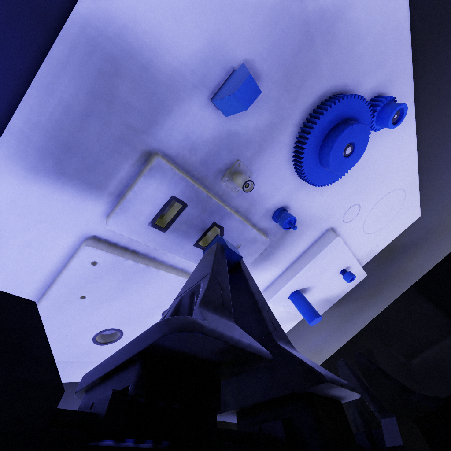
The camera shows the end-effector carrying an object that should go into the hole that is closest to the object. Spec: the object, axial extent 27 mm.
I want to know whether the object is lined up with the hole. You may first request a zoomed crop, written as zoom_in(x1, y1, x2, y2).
zoom_in(150, 190, 250, 290)
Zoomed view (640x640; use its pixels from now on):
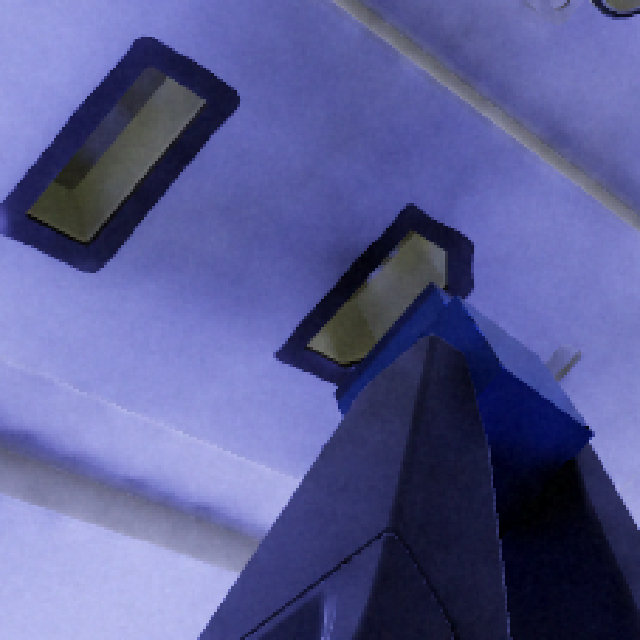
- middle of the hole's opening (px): (387, 307)
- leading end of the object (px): (408, 356)
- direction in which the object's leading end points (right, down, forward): [-0.28, -0.35, 0.89]
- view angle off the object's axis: 30°
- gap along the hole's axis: 8.3 mm
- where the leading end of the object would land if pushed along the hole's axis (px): (384, 311)
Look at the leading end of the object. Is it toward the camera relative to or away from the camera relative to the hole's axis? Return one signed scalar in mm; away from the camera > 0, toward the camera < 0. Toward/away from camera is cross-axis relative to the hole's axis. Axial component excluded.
+0.3
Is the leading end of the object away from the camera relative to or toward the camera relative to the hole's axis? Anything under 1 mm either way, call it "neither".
neither
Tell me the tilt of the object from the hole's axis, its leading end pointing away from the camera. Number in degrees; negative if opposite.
+15
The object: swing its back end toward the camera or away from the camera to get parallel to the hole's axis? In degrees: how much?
away, 15°
